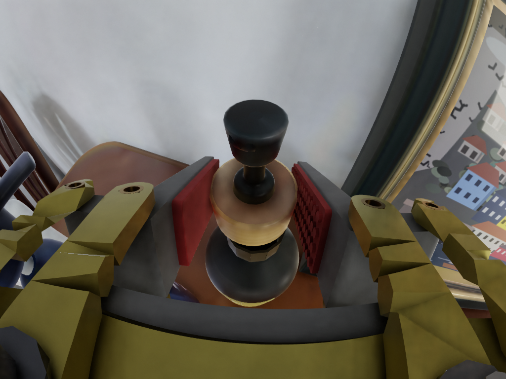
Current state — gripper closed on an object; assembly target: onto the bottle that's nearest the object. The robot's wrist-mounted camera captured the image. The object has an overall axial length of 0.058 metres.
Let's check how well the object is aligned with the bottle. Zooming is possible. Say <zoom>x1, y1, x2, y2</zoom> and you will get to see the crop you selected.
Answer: <zoom>140, 80, 380, 320</zoom>
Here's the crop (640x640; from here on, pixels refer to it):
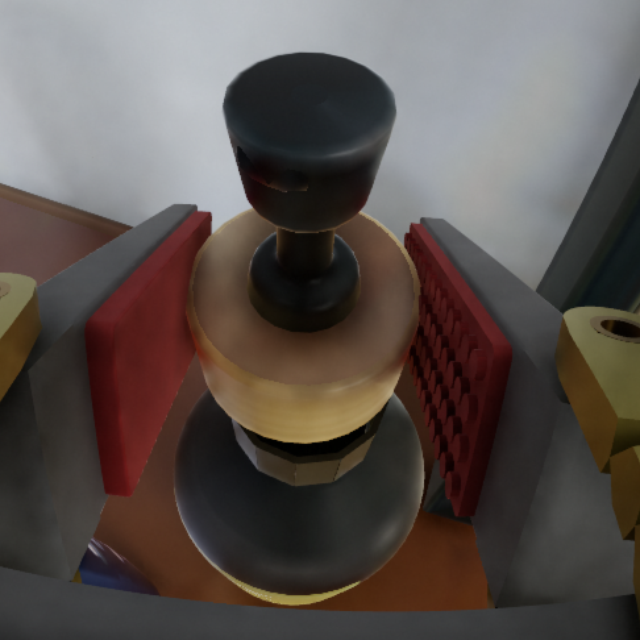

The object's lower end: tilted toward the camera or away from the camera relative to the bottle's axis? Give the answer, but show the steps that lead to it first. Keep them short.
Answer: If it were straight, the object would be seen about 26° from end-on
It's seen about 28° from end-on
Its top leans 28 - 26 = 2° away from the camera, so its lower end points toward the camera
Answer: toward

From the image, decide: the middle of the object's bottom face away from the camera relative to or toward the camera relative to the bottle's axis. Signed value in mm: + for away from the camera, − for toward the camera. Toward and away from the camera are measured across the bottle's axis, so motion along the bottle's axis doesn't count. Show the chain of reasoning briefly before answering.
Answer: Lower end at (301, 350), bottle at (308, 384)
Gap along the axis ≈ 6.4 mm
Pushed straight on, it lands at (300, 364)
Its miss has a component of 19.3 px away from the camera
Scale that way ≈ 4.7 px/mm
Offset = 19.3 / 4.7 = 4.1 mm
Answer: 4.1

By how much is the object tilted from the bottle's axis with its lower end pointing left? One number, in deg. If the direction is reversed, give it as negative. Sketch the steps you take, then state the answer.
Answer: Lower end at (301, 350)
50 mm back along its center line: (308, 147)
If it were straight, that would be at (315, 157)
The difference has a component of 8.4 px left
At about 8.64 px/mm, that's 8.4 / 8.64 = 1.0 mm
Its top leans asin(1.0 / 50) = 1° that way, so its lower end points right
Answer: -1

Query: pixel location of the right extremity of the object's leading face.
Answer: (401, 358)

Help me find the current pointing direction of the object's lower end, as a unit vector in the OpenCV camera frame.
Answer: [-0.02, 0.55, 0.83]
